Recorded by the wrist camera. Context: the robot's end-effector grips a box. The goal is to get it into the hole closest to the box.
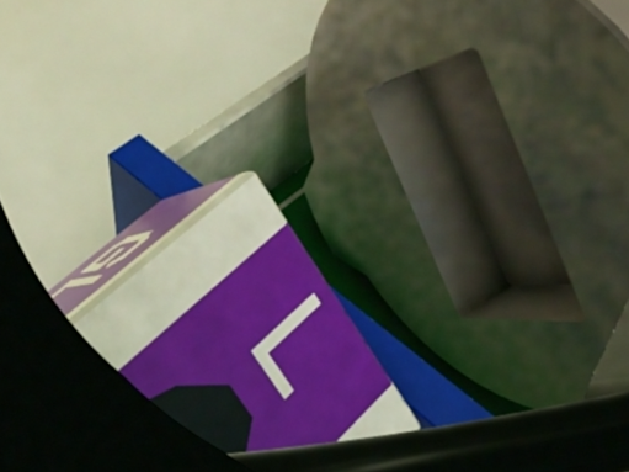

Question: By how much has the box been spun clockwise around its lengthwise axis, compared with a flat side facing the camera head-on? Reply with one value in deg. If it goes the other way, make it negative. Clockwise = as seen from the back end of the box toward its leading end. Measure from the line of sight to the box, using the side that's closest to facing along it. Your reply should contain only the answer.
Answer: 20

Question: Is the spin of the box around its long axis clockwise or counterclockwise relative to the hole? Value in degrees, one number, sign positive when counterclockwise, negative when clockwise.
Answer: -1

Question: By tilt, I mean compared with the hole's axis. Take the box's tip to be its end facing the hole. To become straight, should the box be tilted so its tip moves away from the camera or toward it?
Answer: It should be tilted so its tip moves toward the camera.

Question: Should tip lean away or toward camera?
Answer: toward

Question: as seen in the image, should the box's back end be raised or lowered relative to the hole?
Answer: it should be raised.
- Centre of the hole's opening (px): (466, 198)
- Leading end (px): (286, 306)
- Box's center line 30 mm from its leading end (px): (194, 390)
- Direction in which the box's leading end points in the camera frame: [0.71, -0.61, 0.34]
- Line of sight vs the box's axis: 64 degrees

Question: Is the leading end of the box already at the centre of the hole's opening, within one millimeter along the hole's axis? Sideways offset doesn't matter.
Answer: No
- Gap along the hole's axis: 57.5 mm
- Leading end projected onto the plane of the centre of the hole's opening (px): (468, 197)
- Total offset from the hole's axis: 0.8 mm
